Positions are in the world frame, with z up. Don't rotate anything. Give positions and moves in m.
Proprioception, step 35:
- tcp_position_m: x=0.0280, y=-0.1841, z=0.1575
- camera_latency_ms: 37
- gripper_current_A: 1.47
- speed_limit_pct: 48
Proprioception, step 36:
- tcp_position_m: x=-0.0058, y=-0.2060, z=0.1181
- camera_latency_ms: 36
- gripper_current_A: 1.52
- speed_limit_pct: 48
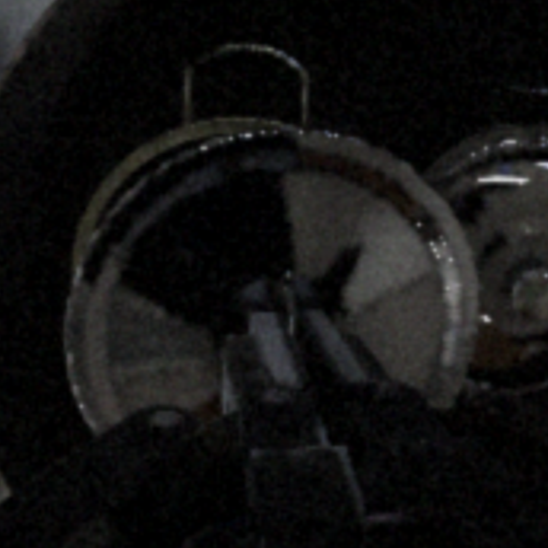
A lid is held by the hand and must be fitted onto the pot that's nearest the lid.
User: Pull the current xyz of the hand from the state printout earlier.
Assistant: x=-0.0058, y=-0.2060, z=0.1181
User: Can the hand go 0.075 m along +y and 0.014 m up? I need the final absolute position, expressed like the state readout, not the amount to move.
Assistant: x=-0.0058, y=-0.1310, z=0.1321
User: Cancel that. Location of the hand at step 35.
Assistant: x=0.0280, y=-0.1841, z=0.1575
